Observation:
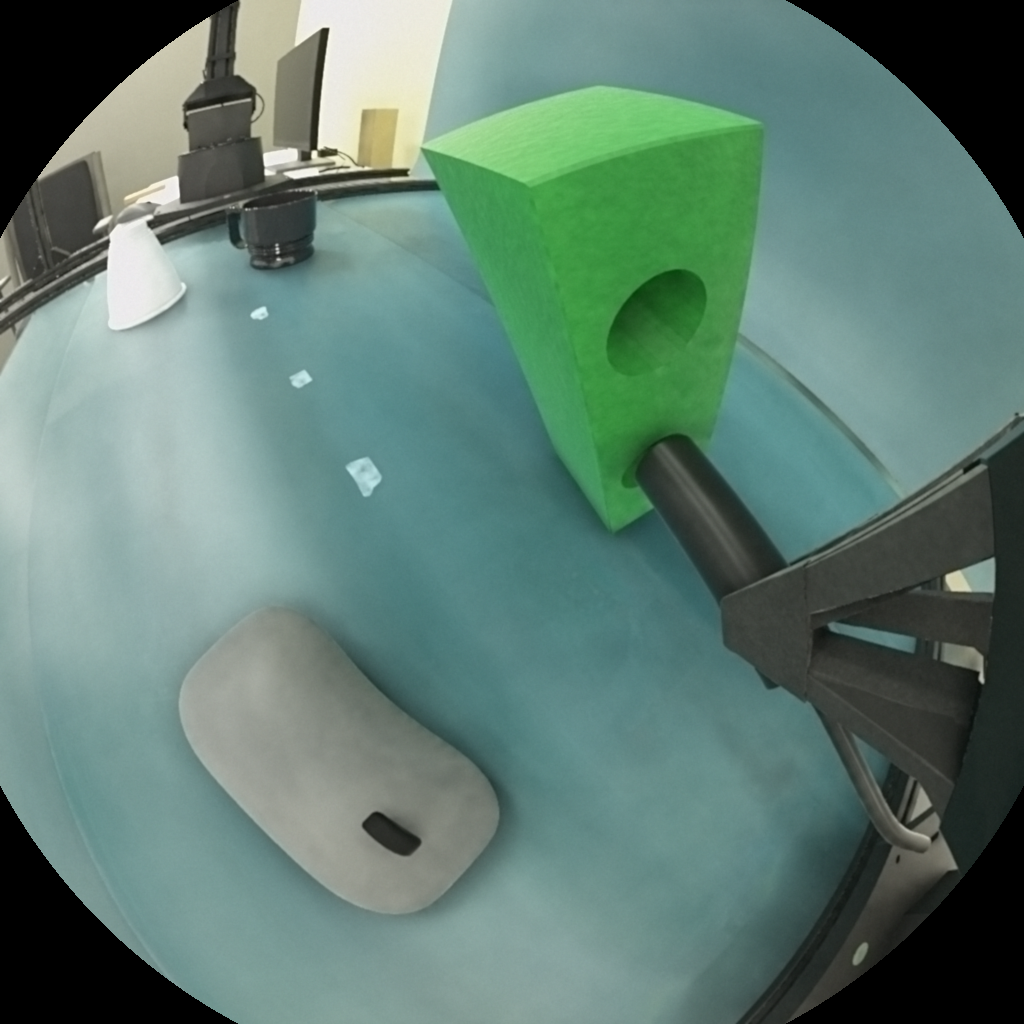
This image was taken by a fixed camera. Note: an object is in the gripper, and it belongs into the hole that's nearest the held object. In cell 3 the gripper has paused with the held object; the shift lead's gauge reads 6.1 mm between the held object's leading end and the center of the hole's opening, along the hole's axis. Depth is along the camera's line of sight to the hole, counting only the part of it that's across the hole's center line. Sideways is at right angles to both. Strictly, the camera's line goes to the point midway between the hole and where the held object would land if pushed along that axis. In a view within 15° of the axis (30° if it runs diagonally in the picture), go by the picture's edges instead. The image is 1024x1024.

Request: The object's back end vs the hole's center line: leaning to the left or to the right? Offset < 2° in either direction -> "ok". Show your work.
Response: Leading end at [663, 459]
50 mm back along its center line: [760, 596]
If it were straight, that would be at [760, 597]
The difference has a component of 0.1 px to the right
At about 3.67 px/mm, that's 0.1 / 3.67 = 0.0 mm
Its back end leans asin(0.0 / 50) = 0° that way
Answer: ok
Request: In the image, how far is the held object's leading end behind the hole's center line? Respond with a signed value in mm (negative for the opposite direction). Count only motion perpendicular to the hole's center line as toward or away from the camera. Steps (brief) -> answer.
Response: Leading end at [663, 459], hole at [654, 462]
Gap along the axis ≈ 6.1 mm
Pushed straight in, it lands at [651, 445]
Its miss has a component of 14.4 px toward the viewer
Scale that way ≈ 1.12 px/mm
Offset = 14.4 / 1.12 = 12.9 mm
Answer: -12.9
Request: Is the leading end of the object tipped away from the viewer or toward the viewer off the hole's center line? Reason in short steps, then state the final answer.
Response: If it were straight, the object would be seen about 70° from end-on
It's seen about 62° from end-on
Its back end leans 70 - 62 = 8° toward the viewer, so its leading end points away from the viewer
Answer: away
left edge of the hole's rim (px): [623, 487]
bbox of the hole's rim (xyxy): [621, 433, 685, 488]
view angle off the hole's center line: 70°
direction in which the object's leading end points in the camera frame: [-0.36, -0.75, 0.55]
